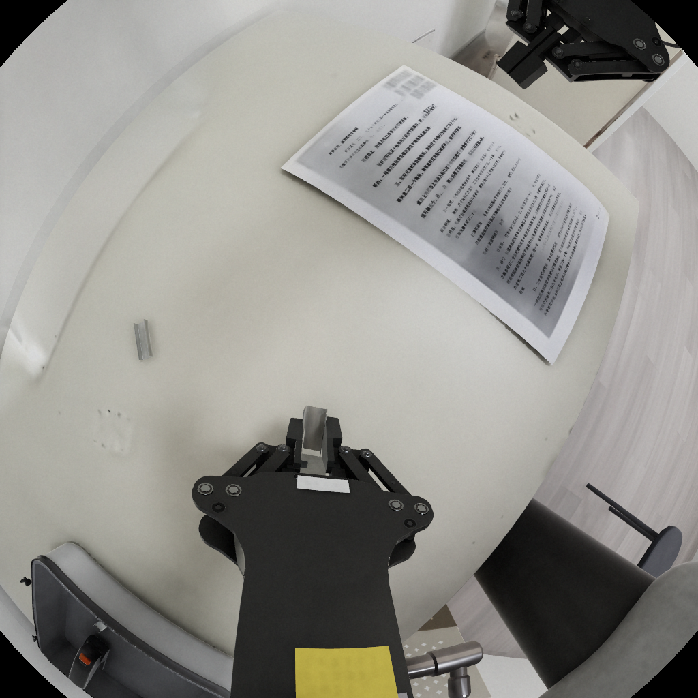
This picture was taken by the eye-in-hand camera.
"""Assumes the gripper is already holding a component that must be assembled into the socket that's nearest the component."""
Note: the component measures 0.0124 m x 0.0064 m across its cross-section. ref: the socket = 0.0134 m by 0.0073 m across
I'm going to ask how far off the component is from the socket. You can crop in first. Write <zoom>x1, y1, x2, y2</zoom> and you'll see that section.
<zoom>260, 380, 370, 490</zoom>
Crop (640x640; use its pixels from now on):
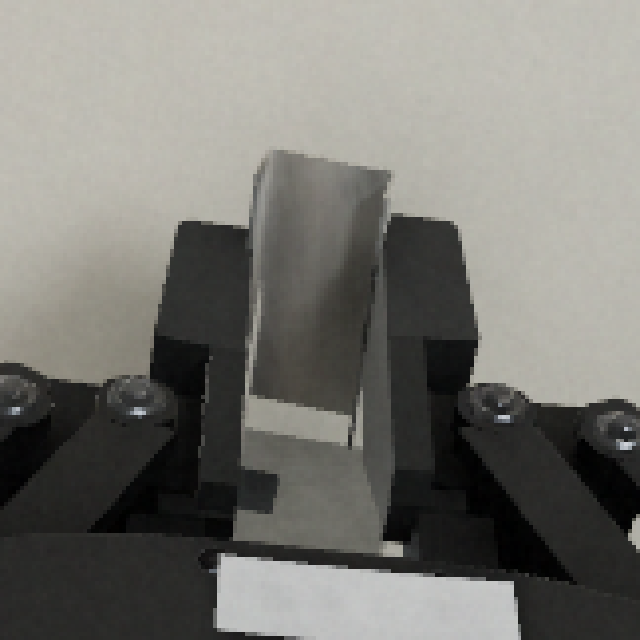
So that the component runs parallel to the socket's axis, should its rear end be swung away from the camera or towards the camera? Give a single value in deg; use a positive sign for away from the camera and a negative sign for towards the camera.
1
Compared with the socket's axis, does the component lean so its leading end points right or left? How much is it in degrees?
0°
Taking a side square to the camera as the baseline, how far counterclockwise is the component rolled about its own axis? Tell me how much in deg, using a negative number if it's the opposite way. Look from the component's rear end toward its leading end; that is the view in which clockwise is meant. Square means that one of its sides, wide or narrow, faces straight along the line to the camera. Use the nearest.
-6
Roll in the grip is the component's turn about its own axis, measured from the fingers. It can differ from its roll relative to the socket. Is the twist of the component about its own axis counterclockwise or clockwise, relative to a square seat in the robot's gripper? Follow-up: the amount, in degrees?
Clockwise, 10°
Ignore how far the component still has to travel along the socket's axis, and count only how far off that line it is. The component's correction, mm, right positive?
-7.4 mm
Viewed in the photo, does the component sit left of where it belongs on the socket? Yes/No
No
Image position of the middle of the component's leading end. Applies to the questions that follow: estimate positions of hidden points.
[293, 419]
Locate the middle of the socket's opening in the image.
[211, 482]
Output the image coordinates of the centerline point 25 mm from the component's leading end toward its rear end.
[323, 198]
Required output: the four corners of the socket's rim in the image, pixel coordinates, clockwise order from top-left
[154, 450], [281, 474], [270, 514], [139, 488]
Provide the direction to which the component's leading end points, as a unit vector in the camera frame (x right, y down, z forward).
[-0.16, 0.96, 0.23]
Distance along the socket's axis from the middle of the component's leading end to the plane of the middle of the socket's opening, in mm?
9.7 mm
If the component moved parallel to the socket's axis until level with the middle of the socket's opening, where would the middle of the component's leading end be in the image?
[283, 498]
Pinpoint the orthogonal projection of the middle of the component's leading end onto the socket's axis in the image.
[219, 403]
